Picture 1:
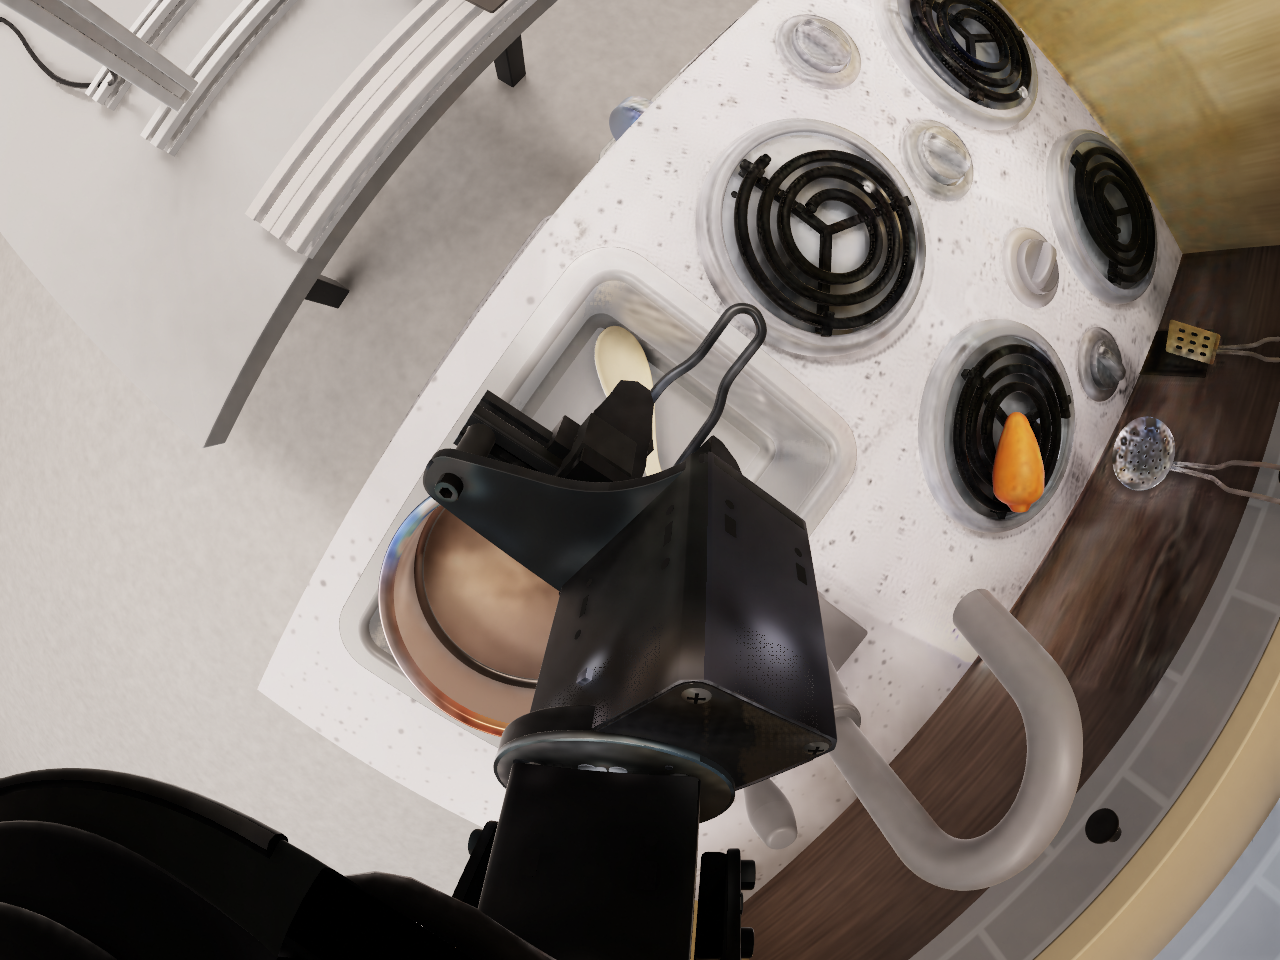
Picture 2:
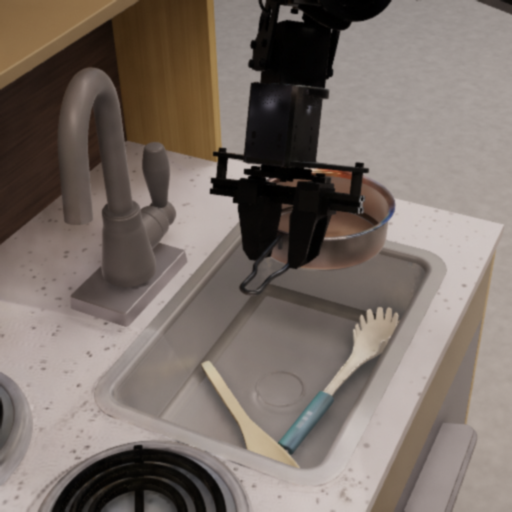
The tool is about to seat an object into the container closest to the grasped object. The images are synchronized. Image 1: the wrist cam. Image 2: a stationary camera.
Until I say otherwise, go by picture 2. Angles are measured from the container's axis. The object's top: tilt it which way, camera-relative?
Toward the camera.
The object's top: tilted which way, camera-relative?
Away from the camera.
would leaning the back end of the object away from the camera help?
no
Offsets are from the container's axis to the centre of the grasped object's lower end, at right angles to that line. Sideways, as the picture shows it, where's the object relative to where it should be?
Too far right
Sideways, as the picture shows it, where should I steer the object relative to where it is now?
Further left
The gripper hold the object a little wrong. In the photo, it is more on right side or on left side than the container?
Right side
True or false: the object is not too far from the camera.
True
